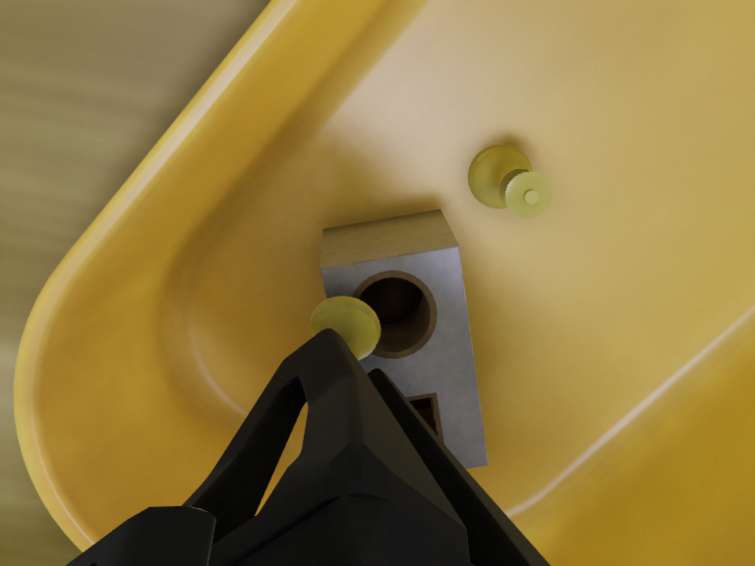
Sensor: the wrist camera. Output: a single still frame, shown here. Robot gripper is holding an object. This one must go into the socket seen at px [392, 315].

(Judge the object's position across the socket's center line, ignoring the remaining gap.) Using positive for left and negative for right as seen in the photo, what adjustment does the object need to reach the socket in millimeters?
-10.9 mm
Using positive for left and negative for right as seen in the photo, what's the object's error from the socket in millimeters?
+10.9 mm
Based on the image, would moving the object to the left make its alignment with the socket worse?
Yes
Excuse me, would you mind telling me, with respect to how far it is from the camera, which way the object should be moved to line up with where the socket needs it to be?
Farther from the camera
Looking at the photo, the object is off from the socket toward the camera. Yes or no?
Yes
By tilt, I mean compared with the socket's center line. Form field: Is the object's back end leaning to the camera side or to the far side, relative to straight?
The back end leans 19° to the far side.
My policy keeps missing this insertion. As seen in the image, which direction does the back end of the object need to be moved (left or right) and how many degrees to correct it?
Right, 7 degrees
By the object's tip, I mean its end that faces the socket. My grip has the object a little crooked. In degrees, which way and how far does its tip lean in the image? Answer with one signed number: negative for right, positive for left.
-7°
